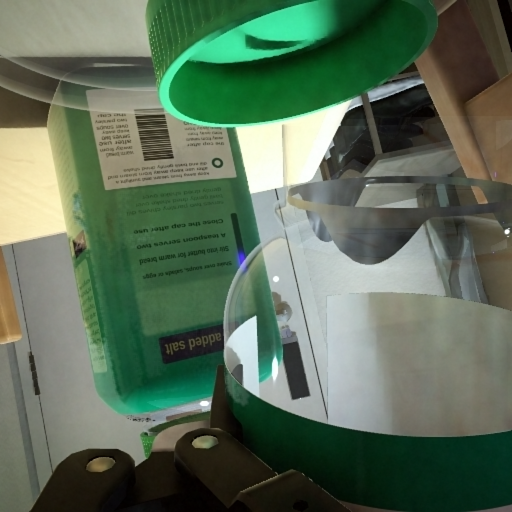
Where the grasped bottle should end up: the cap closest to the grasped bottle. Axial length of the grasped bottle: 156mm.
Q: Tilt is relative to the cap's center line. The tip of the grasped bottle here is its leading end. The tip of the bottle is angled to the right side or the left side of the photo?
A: It is angled to the right side.
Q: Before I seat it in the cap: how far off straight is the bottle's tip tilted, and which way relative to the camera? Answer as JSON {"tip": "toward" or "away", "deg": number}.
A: {"tip": "toward", "deg": 18}
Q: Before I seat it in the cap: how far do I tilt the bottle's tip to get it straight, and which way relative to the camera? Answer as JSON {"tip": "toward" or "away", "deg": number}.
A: {"tip": "away", "deg": 18}
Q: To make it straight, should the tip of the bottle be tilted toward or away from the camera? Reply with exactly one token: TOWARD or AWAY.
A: AWAY
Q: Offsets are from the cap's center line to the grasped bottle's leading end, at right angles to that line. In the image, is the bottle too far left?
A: No
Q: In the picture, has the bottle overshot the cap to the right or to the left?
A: It has overshot to the right.
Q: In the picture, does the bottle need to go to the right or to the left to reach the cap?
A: It needs to go to the left.
